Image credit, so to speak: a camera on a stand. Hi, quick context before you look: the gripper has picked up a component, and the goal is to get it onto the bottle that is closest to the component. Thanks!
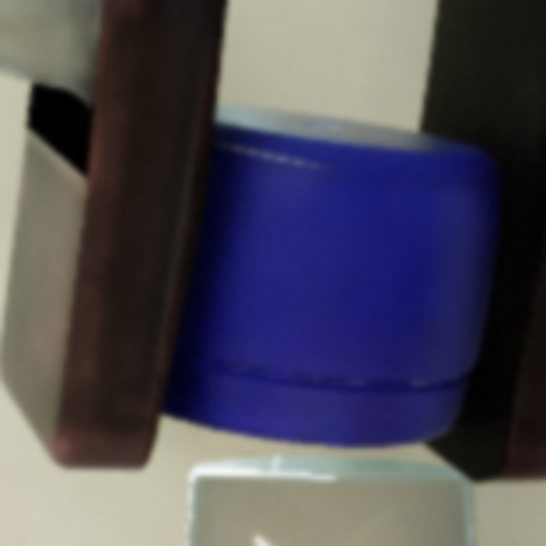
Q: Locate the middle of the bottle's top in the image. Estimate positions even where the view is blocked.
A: [333, 472]
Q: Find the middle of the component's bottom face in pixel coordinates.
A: [278, 398]
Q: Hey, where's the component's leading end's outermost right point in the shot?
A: [456, 424]
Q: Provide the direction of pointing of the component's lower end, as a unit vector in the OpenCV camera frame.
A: [-0.14, 0.96, 0.24]
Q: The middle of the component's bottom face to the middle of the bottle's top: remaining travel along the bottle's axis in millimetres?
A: 6.1 mm
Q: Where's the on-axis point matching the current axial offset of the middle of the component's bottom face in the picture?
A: [334, 397]
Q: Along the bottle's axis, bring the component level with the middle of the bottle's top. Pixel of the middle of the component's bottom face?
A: [276, 474]
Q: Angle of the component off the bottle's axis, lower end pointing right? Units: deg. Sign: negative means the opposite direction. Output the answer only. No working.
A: -7.2
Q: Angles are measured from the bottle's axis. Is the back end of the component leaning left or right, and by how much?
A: Right, 7.2°
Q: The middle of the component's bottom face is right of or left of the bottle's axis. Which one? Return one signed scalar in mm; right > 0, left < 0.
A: -4.5
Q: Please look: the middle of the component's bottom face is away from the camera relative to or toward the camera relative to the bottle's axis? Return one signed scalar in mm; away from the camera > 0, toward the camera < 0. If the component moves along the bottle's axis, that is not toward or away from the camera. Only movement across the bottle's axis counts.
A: -1.9
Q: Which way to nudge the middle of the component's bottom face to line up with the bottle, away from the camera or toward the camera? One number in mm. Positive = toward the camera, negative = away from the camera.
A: -1.9
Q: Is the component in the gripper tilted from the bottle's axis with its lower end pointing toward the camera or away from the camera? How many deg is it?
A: 7.9° away
